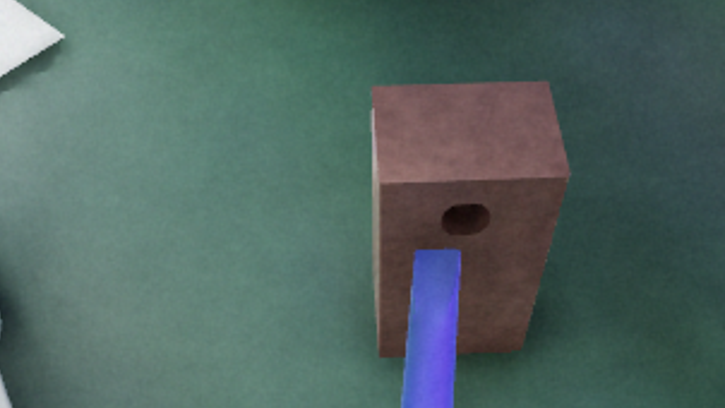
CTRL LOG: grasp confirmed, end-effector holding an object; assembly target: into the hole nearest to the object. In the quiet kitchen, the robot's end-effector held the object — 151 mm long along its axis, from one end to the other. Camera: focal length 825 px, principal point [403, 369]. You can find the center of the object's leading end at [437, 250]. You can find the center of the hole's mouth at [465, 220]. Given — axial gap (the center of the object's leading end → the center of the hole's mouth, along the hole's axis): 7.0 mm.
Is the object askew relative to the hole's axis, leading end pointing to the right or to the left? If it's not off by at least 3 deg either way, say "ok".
Right
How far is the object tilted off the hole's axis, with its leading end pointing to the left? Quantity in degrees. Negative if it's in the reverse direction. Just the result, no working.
-8
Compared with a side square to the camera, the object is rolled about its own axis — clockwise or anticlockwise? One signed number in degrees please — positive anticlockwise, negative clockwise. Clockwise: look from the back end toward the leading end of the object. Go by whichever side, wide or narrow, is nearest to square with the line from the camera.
+7
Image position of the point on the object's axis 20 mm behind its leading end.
[431, 342]
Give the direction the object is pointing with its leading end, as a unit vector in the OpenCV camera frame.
[0.08, -0.85, 0.52]
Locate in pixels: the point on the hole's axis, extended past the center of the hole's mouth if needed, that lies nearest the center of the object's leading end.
[470, 249]
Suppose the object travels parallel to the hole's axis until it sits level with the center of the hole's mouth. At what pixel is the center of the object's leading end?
[434, 221]
